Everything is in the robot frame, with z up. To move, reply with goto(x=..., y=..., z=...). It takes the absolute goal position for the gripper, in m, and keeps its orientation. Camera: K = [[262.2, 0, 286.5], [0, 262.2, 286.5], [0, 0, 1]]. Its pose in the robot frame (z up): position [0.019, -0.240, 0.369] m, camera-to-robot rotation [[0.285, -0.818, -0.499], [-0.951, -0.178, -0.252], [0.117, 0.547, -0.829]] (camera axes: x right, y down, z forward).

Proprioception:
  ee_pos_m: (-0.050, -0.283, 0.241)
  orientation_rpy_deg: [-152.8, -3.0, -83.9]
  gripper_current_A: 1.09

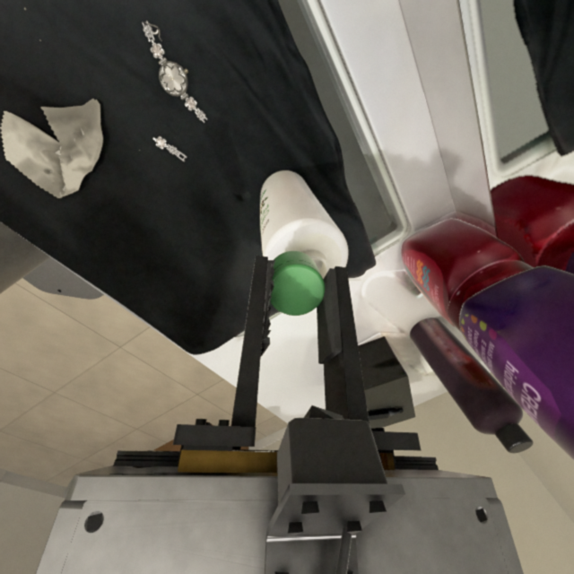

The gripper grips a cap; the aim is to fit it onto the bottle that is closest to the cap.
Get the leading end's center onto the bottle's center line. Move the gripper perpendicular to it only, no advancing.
goto(x=-0.054, y=-0.301, z=0.241)
